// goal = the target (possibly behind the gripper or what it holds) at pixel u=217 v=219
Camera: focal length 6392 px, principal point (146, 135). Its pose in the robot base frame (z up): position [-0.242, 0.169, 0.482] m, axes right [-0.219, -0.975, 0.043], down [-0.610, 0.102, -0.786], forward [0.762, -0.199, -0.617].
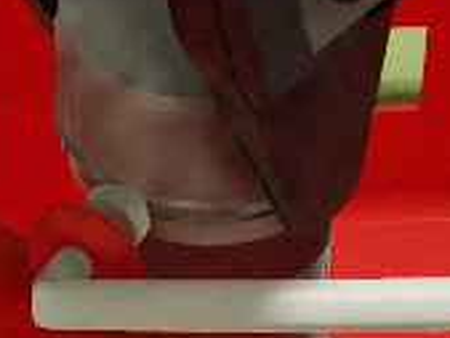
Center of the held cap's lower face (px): (217, 142)
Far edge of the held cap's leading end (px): (222, 39)
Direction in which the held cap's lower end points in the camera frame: [0.06, 0.72, 0.69]
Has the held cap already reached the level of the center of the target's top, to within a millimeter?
No
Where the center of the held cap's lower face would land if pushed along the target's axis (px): (213, 200)
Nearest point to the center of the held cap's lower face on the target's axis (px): (221, 161)
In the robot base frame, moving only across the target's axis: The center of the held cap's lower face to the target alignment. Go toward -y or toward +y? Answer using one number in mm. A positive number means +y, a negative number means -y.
0.3
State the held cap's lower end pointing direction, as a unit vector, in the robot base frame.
[0.07, -0.12, -0.99]
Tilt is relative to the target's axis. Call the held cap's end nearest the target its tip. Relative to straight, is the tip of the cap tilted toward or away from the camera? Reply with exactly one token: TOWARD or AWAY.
AWAY
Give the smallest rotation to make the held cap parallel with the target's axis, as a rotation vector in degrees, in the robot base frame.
[7, 4, 0]
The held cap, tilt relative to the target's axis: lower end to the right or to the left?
Right
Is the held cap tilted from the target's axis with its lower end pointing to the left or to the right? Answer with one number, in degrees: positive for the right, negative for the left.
6
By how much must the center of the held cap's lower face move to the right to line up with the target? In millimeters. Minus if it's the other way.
0.5
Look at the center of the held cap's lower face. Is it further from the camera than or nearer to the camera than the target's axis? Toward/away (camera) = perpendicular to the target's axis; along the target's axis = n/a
Further
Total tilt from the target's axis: 8 degrees
